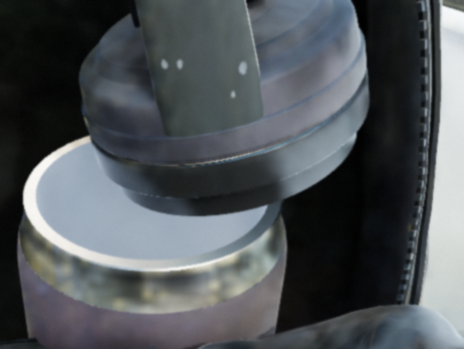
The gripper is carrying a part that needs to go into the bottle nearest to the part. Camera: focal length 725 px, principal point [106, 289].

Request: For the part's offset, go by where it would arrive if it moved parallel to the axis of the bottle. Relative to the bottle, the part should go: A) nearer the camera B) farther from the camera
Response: A
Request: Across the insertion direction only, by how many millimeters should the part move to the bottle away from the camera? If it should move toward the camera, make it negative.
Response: -4.3 mm
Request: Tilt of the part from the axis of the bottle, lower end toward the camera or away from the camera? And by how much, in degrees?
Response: 1° toward
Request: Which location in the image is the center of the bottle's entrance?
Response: [151, 188]
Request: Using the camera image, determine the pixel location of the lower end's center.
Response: [231, 146]
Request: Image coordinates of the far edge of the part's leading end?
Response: [229, 95]
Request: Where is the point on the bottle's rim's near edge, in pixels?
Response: [142, 261]
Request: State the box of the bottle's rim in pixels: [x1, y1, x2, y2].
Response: [35, 132, 268, 260]
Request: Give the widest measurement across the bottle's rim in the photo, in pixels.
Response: 233
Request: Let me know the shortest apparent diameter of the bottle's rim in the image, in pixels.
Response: 129
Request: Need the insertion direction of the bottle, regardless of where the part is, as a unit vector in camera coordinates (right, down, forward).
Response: [0.04, 0.76, 0.65]
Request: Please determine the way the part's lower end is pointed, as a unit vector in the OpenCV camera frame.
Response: [0.27, 0.76, 0.59]
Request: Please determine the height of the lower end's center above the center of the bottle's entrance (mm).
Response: 12.5
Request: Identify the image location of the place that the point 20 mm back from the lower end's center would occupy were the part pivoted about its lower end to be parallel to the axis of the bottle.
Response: [237, 82]
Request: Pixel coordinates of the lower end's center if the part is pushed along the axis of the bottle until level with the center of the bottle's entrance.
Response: [228, 183]
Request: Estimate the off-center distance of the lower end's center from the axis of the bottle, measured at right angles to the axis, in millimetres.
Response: 23.5
